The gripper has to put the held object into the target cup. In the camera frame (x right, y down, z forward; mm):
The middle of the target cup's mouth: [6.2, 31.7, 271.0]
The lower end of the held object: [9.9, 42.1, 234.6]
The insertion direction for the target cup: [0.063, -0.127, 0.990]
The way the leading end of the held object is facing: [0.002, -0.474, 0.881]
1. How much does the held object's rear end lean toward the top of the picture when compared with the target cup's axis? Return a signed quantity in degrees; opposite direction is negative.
-21
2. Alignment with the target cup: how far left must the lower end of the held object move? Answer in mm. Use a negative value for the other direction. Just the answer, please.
6.1
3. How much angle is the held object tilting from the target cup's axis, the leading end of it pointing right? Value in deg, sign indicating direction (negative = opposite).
-3
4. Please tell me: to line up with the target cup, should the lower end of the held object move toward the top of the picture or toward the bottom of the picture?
Up
